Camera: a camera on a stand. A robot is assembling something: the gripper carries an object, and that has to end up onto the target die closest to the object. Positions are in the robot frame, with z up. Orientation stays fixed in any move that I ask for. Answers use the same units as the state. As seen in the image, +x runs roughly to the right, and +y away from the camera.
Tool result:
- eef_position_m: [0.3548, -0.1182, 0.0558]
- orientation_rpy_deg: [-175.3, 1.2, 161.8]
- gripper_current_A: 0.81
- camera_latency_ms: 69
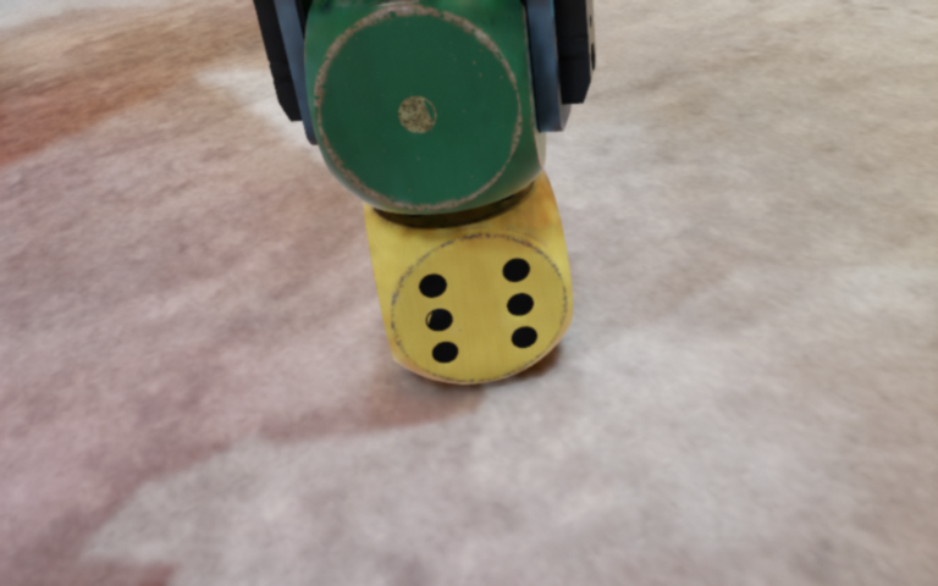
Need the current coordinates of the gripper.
[0.3548, -0.1182, 0.0558]
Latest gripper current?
0.81 A
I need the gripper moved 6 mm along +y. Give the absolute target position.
[0.3548, -0.1122, 0.0558]
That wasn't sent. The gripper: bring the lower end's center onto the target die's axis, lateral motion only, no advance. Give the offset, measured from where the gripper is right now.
[0.0011, 0.0055, 0.0000]
